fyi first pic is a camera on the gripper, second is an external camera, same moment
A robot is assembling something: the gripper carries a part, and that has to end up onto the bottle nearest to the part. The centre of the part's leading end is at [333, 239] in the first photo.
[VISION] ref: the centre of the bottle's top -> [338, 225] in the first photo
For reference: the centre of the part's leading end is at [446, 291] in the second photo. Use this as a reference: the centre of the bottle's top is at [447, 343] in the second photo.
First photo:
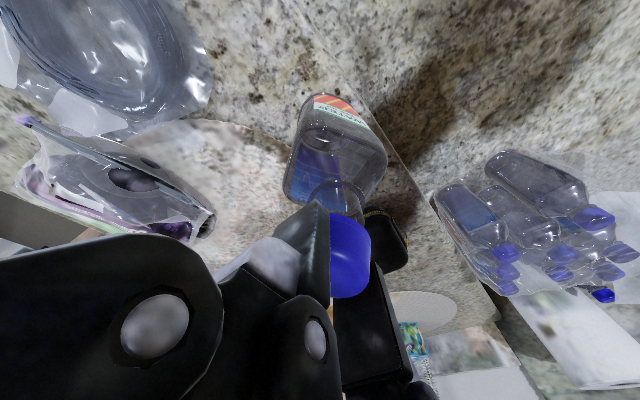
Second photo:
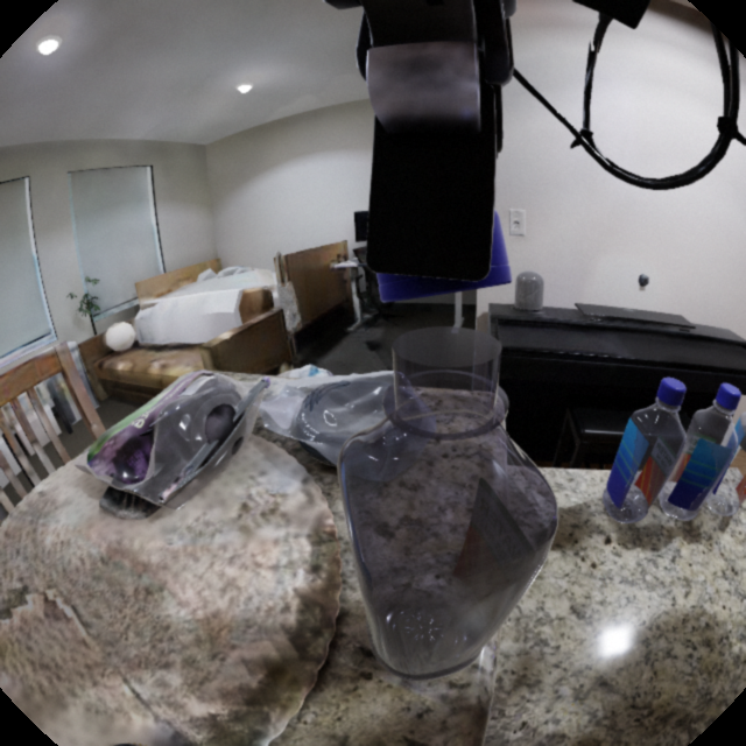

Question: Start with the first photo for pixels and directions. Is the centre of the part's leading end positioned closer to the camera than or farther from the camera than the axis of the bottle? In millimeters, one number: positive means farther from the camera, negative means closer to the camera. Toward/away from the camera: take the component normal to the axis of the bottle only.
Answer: -3.3
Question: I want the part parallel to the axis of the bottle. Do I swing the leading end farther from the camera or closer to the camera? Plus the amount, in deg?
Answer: 2.4° closer
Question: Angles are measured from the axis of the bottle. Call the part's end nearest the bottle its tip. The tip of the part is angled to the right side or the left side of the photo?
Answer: It is angled to the right side.
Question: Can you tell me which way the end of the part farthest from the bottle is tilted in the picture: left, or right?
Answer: Left
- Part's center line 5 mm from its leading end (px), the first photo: [331, 249]
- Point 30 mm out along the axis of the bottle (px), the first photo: [345, 286]
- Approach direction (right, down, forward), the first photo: [-0.01, -0.62, 0.78]
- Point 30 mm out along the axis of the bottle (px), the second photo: [444, 210]
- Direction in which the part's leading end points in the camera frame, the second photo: [0.19, 0.96, 0.23]
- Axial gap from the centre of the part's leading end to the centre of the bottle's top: 11.4 mm
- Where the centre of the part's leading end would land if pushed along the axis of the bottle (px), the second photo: [446, 337]
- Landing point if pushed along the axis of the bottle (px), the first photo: [332, 220]
